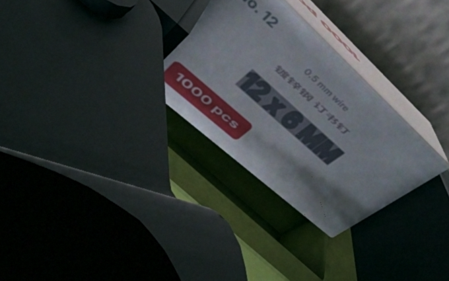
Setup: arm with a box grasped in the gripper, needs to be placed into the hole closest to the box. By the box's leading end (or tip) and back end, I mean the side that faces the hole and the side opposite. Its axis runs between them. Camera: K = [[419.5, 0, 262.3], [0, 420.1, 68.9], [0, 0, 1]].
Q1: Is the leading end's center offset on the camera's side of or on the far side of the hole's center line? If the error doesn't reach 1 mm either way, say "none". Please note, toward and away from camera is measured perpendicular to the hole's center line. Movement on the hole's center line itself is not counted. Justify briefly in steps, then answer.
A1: Leading end at (243, 141), hole at (234, 157)
Gap along the axis ≈ 3.9 mm
Pushed straight in, it lands at (231, 149)
Its miss has a component of 2.2 px away from the camera
Scale that way ≈ 2.94 px/mm
Offset = 2.2 / 2.94 = 0.7 mm
Answer: none
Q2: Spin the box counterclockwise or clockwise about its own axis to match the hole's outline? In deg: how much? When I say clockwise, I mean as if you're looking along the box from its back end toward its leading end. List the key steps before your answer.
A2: Across its leading end, its midline runs from (141, 56) to (329, 213)
Matched to the hole, that would run from (145, 52) to (330, 220)
So it's rolled about 4° counterclockwise
Answer: Clockwise, 4°
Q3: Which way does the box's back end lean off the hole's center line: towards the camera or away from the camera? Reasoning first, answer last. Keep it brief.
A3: If it were straight, the box would be seen about 53° from end-on
It's seen about 59° from end-on
Its back end leans 59 - 53 = 6° away from the camera, so its leading end points towards the camera
Answer: Away
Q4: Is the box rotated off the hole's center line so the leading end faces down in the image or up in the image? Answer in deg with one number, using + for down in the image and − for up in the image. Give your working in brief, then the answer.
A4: Leading end at (243, 141)
20 mm back along its center line: (313, 86)
If it were straight, that would be at (312, 92)
The difference has a component of 4.8 px up in the image
At about 5.2 px/mm, that's 4.8 / 5.2 = 0.9 mm
Its back end leans asin(0.9 / 20) = 3° that way, so its leading end points down in the image
Answer: 3
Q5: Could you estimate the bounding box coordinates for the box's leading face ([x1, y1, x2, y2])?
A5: [127, 41, 331, 239]
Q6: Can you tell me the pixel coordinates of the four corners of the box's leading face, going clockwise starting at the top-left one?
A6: (153, 41), (328, 190), (331, 239), (127, 74)
